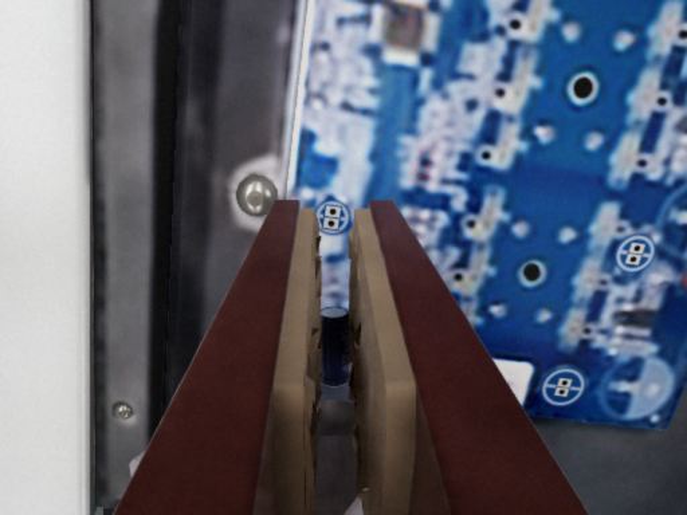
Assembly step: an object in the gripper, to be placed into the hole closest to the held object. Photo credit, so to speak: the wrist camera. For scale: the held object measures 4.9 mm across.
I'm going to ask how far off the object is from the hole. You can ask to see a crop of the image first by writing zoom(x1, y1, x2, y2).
zoom(200, 250, 430, 480)
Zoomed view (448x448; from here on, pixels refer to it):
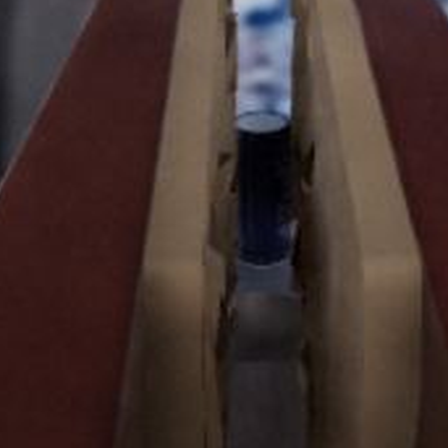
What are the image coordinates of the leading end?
(262, 253)
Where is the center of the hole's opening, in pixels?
(259, 325)
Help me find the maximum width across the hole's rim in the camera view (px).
119 px
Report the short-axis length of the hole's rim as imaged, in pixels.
73 px
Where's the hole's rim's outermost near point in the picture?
(258, 365)
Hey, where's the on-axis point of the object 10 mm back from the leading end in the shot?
(261, 133)
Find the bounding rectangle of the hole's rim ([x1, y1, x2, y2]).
[199, 291, 318, 364]
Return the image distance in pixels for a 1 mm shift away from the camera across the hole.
8.3
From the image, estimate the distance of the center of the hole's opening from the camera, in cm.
7.5 cm
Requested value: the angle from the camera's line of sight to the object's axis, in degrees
59.8 degrees
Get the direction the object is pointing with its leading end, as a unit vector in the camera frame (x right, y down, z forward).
[0.00, 0.96, 0.28]
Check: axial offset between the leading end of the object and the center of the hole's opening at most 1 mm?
no
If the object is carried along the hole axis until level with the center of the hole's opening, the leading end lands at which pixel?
(261, 292)
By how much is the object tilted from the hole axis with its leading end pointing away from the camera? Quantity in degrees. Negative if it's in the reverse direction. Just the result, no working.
-1.8
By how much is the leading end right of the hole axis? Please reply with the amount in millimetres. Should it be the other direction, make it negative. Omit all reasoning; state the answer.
0.1
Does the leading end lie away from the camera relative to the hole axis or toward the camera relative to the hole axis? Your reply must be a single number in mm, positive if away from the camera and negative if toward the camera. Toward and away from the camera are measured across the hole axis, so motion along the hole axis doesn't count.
4.3
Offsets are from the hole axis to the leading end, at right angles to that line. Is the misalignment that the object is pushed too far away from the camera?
Yes
